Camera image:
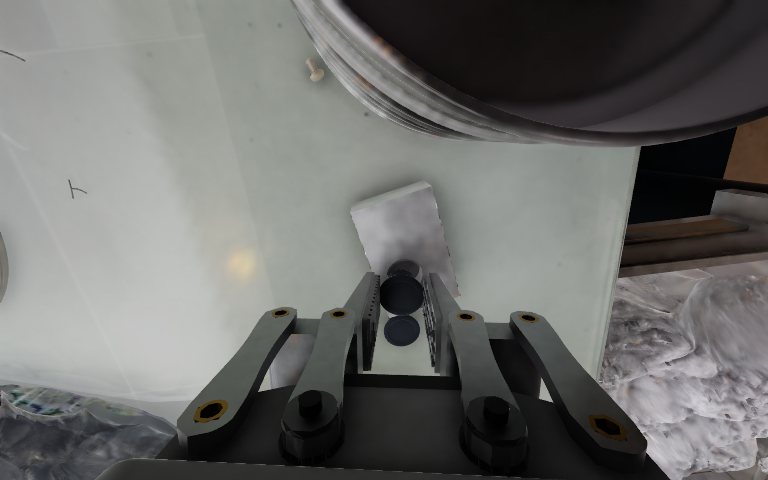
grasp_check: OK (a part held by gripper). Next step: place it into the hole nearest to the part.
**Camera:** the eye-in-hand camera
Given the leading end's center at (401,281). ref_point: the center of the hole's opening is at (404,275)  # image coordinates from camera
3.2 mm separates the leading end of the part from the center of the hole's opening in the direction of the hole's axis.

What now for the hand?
Swing the part's tail end 6.5 degrees to the right, pivoting on its leading end. Shift the part 2.9 mm to the right. Then slide it straight in.
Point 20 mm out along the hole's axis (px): (409,292)
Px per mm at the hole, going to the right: 1.7
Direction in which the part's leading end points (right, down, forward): [0.05, -0.36, 0.93]
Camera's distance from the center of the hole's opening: 17.8 cm
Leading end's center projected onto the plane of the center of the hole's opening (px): (400,278)
